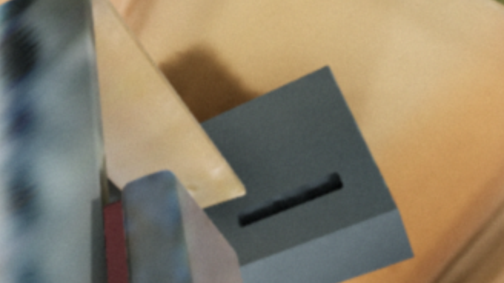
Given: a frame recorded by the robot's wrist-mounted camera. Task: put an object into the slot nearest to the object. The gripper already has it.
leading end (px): (198, 205)
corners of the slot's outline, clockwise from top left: (234, 212), (337, 171), (344, 187), (239, 228)
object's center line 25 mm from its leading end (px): (143, 138)
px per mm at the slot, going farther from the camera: 4.5
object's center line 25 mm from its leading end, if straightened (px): (146, 138)
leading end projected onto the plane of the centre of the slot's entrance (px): (208, 219)
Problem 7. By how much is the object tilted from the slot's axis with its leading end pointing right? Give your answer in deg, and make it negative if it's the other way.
+1
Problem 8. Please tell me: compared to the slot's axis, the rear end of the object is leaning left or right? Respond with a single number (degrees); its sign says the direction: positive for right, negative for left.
-1
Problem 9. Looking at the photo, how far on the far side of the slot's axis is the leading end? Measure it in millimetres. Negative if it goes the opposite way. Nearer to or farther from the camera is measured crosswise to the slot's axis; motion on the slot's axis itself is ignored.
+6
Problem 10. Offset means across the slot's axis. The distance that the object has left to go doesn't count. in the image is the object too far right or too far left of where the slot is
too far left
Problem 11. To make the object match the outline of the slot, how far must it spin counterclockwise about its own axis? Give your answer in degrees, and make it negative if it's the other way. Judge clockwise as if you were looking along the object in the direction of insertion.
+6
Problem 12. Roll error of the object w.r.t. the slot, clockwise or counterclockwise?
clockwise
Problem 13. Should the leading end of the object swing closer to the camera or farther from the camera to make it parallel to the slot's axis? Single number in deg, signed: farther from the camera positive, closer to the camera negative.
+1
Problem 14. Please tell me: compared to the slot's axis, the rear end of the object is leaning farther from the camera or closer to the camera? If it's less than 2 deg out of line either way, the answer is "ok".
ok
